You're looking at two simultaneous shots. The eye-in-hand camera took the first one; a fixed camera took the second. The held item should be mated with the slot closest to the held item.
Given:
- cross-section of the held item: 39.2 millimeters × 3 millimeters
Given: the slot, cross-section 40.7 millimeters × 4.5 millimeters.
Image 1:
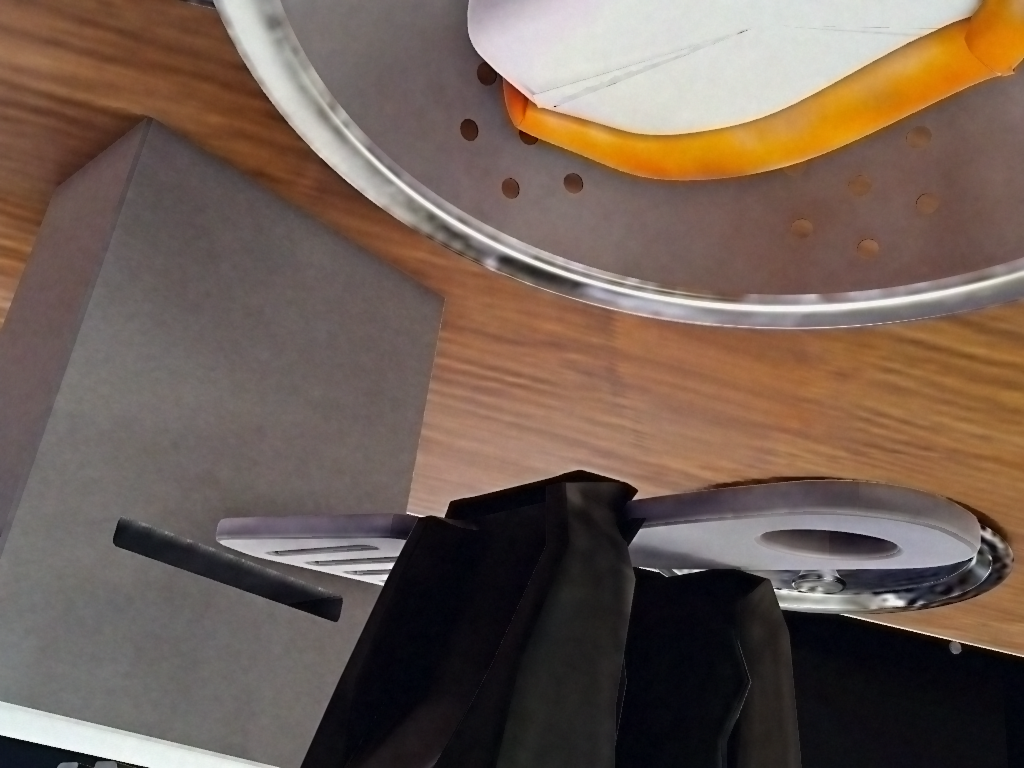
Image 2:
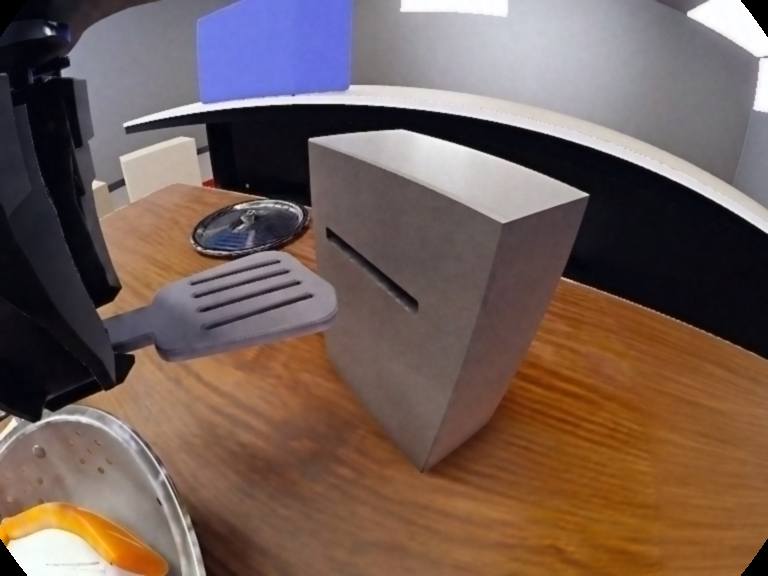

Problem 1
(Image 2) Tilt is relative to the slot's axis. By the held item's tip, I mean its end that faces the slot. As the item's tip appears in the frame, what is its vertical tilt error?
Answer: Tip tilted down
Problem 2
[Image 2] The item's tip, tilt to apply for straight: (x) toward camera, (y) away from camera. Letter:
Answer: x
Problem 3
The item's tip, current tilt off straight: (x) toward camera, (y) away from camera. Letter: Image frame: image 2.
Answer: y
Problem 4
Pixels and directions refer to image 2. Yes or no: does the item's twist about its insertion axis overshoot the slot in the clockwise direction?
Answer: No
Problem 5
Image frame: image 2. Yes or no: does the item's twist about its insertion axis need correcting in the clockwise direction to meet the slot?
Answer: Yes
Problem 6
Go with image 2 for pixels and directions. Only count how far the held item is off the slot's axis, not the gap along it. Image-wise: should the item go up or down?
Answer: Down
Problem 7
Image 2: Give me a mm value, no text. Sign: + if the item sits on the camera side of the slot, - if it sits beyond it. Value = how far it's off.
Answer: -5.9
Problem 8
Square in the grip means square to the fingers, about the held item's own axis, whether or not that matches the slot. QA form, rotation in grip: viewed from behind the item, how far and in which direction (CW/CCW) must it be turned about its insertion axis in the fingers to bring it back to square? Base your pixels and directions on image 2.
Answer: 10° CW
